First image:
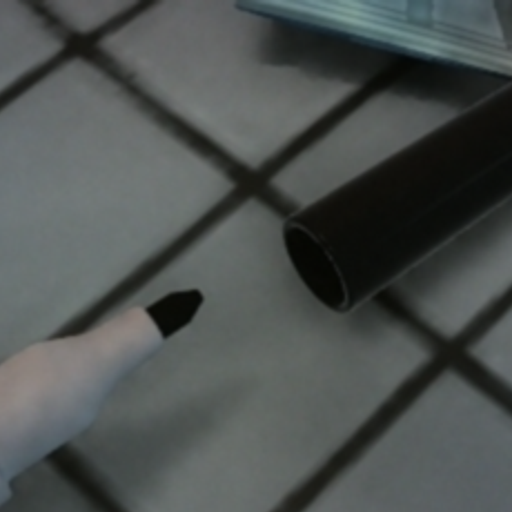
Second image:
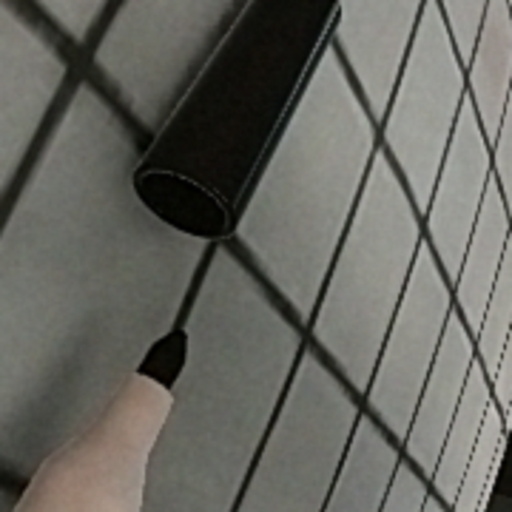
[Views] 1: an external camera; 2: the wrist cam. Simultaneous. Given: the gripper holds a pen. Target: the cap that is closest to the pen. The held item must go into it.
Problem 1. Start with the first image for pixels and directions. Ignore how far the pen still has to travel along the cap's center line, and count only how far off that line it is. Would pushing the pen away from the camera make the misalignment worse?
No
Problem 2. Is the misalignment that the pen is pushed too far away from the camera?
No
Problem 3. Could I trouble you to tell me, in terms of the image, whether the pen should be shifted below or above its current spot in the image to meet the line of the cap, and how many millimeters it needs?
Below, 5 mm
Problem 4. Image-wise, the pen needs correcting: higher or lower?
Lower
